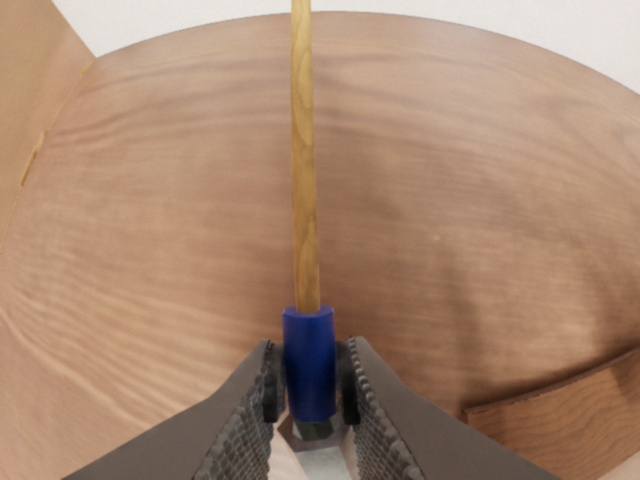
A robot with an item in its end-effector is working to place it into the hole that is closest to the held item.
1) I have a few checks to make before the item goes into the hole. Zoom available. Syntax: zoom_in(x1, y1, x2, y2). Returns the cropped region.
zoom_in(160, 230, 410, 480)
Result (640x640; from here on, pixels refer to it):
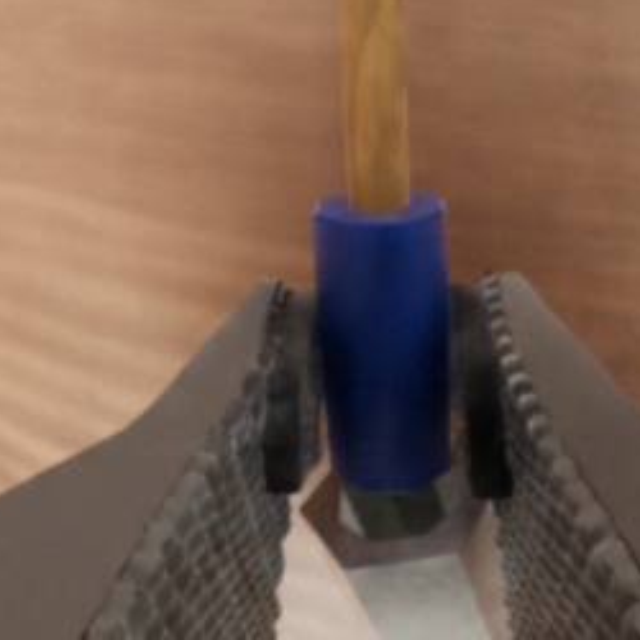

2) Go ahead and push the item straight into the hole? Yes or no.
No. Swing the item's tail end 14° to the left and 6° toward the viewer, pivoting on its leading end. Move the item 0.5 mm to the left. Then push it straight in.

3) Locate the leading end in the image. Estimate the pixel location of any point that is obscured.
(391, 462)

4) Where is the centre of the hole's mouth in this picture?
(399, 494)

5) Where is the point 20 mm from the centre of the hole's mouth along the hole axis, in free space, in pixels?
(358, 388)

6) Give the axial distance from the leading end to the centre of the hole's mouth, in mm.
6.3 mm

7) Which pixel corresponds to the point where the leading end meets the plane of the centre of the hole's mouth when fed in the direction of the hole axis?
(403, 492)
